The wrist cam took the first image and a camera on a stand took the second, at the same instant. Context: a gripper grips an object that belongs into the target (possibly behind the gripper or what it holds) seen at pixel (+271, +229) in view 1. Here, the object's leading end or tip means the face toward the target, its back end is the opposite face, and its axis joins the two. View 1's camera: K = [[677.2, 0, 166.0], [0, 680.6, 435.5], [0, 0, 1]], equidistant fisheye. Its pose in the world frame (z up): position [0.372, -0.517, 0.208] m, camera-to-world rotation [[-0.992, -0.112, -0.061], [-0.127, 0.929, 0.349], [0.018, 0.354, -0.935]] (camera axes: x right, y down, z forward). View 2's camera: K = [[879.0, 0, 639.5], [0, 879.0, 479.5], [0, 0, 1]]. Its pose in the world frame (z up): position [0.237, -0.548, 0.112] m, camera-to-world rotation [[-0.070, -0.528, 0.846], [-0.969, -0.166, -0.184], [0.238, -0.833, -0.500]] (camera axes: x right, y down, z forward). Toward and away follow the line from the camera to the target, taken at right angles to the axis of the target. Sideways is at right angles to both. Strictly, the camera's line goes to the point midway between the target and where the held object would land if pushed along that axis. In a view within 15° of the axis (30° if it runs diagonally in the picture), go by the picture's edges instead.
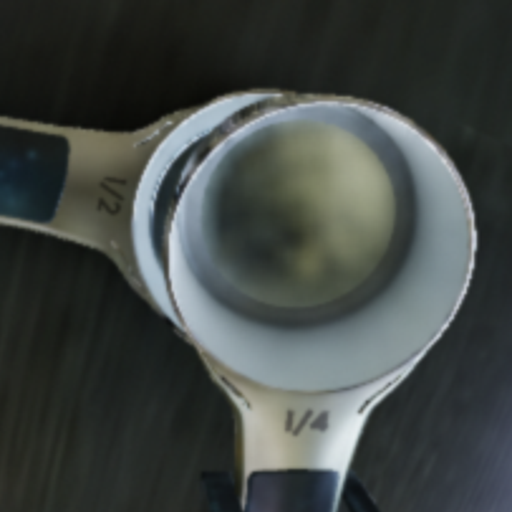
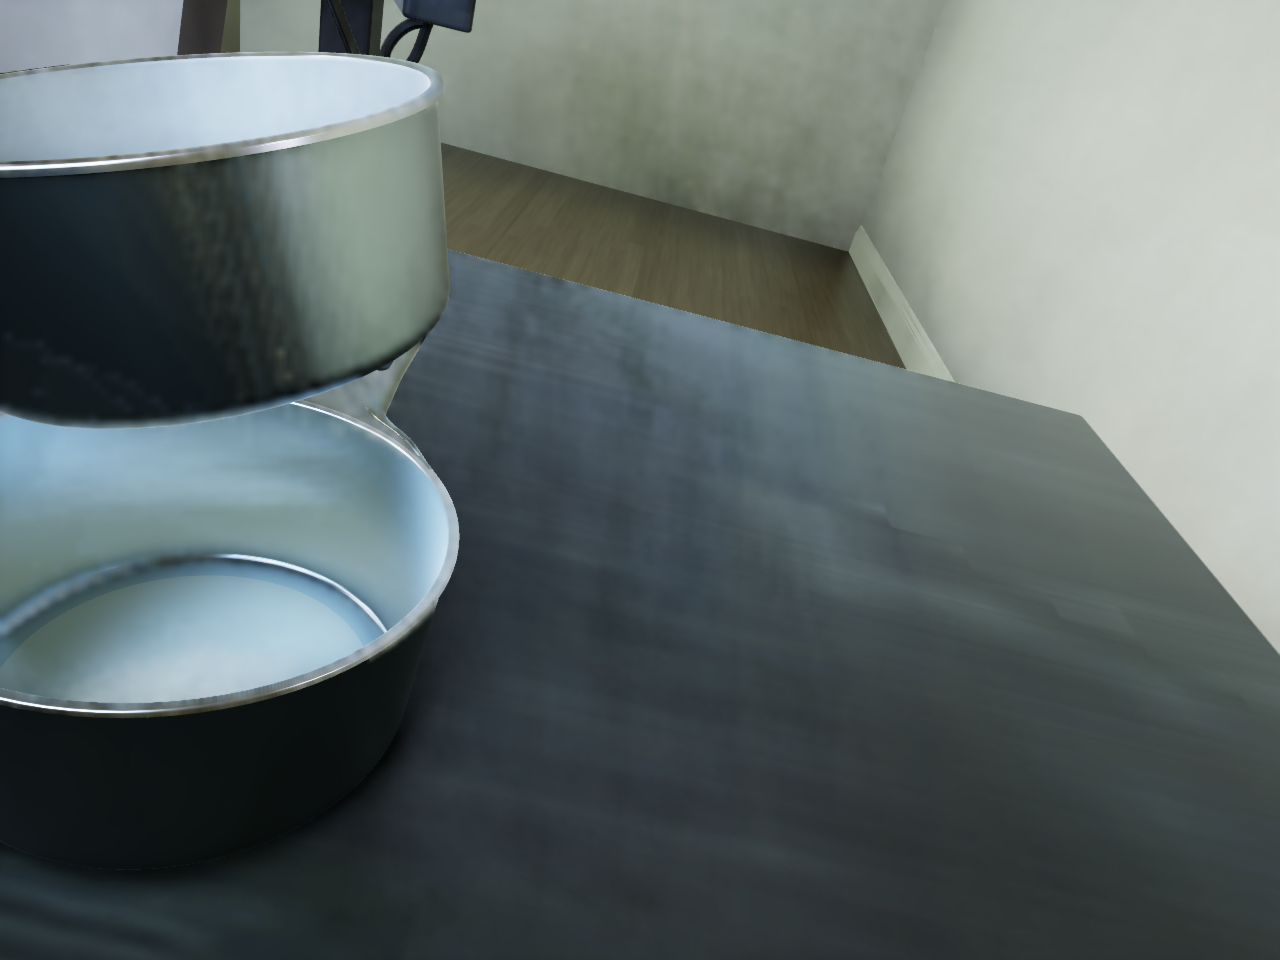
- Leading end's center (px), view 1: (299, 216)
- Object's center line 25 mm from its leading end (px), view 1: (325, 257)
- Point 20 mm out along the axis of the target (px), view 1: (286, 235)
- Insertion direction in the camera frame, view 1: [-0.02, -0.35, 0.94]
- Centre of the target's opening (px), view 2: (189, 508)
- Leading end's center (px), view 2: (226, 324)
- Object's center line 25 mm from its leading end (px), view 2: (160, 101)
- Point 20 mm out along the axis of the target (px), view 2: (186, 378)
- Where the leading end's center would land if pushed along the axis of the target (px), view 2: (225, 516)
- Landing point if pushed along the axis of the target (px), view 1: (276, 211)
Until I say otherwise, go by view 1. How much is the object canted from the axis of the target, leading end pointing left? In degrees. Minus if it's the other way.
-0.3
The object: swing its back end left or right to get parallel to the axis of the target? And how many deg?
Right, 0.3 deg
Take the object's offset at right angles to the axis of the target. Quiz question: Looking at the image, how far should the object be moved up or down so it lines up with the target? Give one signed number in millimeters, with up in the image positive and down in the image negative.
-4.7 mm
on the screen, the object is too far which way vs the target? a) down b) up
b
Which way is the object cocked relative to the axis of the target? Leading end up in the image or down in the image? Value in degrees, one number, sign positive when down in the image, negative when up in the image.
-14.9
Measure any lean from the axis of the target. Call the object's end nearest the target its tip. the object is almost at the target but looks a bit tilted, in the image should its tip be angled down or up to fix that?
its tip should be angled down.
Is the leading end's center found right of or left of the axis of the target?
Right
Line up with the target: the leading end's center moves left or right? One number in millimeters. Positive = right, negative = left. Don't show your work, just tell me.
-1.1
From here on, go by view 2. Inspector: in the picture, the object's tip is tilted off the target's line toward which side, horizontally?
Right
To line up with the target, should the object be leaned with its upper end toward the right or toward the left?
Its upper end should be leaned toward the right.
